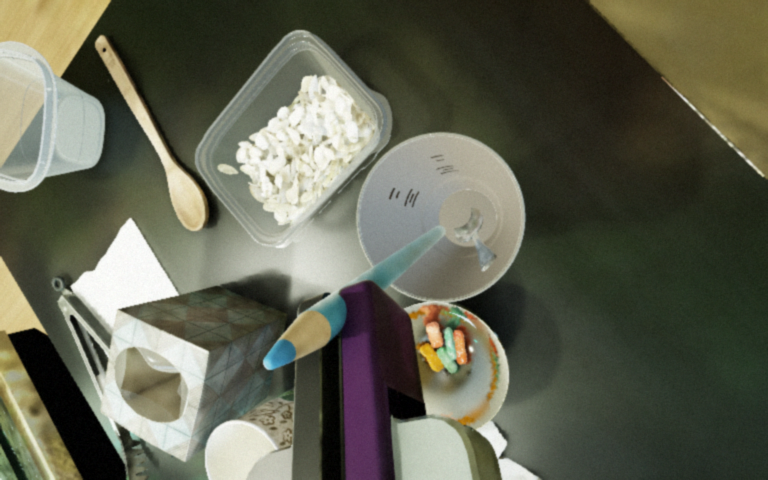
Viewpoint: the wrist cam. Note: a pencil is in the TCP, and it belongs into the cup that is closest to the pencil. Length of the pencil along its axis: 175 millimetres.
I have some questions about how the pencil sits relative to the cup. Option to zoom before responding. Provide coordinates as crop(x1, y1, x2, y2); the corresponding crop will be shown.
crop(260, 80, 560, 380)
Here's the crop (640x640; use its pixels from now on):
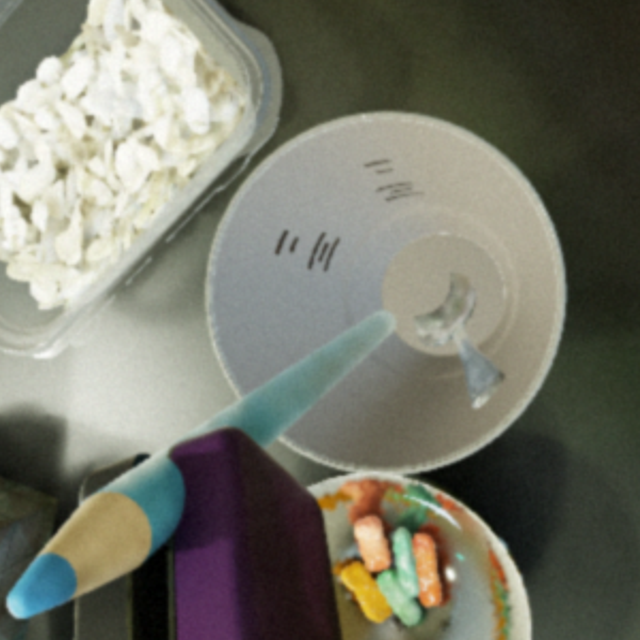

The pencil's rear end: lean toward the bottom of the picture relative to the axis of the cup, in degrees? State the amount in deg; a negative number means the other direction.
4

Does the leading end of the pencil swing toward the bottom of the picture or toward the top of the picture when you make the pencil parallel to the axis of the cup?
down

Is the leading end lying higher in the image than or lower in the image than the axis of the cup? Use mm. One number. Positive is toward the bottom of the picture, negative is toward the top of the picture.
7.0

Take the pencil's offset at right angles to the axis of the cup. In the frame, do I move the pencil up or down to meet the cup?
up

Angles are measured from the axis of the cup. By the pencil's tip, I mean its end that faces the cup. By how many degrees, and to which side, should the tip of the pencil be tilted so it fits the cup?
2° to the right

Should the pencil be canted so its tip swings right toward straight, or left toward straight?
Right
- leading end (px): [383, 322]
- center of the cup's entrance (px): [373, 296]
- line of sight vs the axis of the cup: 11°
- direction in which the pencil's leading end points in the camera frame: [0.27, -0.13, 0.95]
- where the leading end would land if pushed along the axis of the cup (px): [385, 322]
